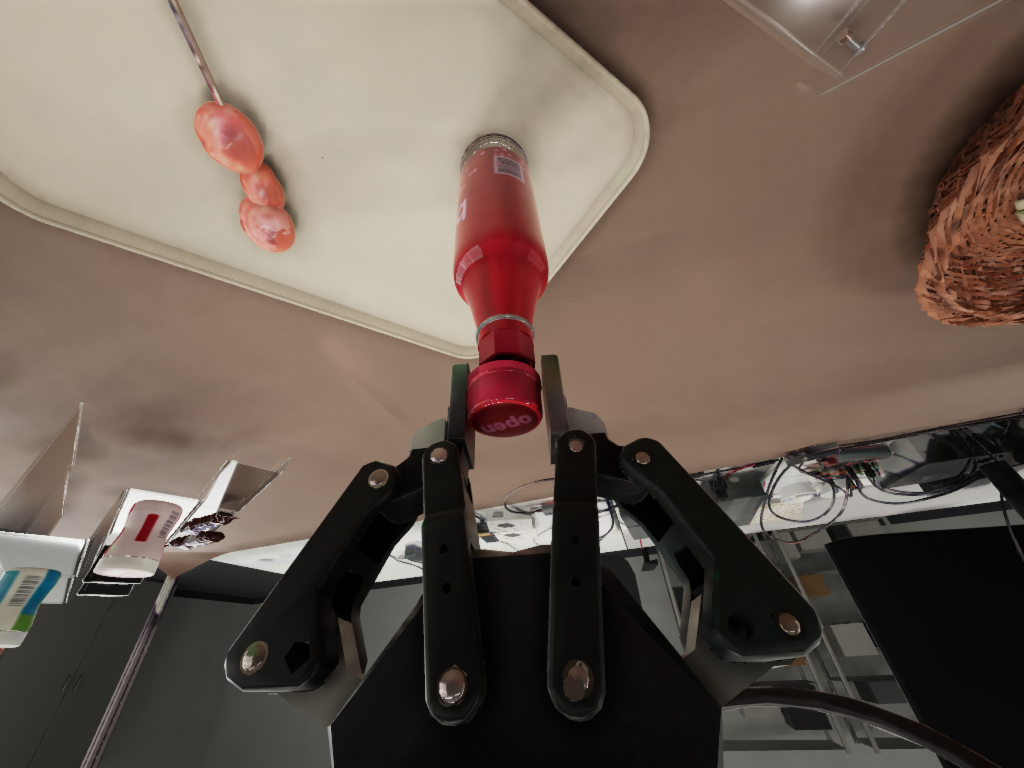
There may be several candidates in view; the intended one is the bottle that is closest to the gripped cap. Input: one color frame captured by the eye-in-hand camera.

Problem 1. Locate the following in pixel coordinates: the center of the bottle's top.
(507, 370)
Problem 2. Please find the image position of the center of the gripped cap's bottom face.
(503, 383)
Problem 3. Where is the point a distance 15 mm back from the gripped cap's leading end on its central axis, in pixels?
(504, 416)
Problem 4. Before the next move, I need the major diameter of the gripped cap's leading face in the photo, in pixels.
74 px
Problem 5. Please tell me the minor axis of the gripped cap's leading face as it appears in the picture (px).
44 px
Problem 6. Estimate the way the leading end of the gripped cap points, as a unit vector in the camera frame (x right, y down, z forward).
[-0.04, -0.80, 0.59]
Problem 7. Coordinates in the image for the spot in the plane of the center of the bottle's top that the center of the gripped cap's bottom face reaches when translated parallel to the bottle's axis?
(503, 369)
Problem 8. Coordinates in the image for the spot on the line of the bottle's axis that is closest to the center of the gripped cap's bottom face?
(508, 384)
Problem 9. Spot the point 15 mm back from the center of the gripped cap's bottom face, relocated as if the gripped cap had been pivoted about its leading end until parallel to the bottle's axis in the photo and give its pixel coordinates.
(505, 416)
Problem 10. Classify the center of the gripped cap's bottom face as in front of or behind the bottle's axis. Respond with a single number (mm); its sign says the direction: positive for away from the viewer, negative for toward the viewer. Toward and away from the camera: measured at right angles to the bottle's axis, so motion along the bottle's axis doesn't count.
-1
